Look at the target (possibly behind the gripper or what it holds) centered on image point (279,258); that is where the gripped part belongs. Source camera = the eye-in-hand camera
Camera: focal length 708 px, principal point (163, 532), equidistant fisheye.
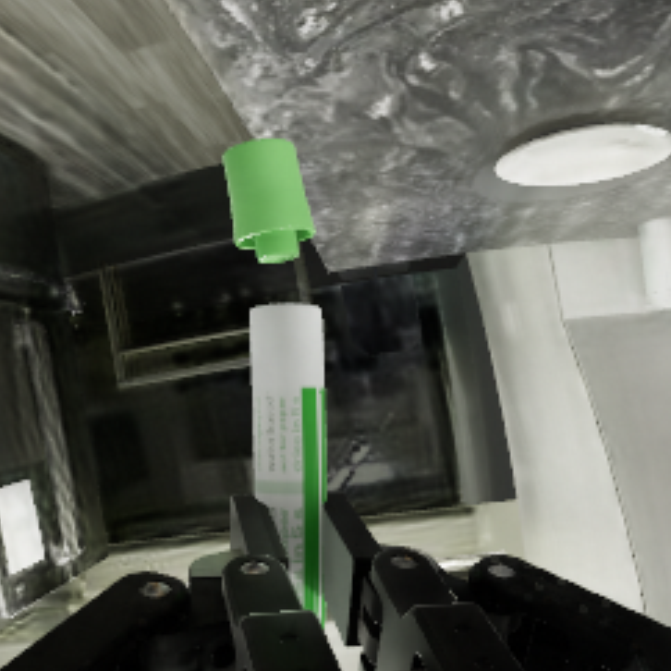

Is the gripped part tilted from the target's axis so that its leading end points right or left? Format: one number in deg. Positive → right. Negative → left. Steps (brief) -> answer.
Leading end at (285, 308)
50 mm back along its center line: (291, 519)
If it were straight, that would be at (317, 517)
The difference has a component of 25.9 px left
At about 4.18 px/mm, that's 25.9 / 4.18 = 6.2 mm
Its tail end leans asin(6.2 / 50) = 7° that way, so its leading end points right
Final answer: 7

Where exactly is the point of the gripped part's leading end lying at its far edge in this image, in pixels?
(286, 313)

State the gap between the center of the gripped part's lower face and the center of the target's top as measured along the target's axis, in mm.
11.1 mm

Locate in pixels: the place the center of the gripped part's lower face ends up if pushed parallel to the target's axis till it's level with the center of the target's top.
(277, 263)
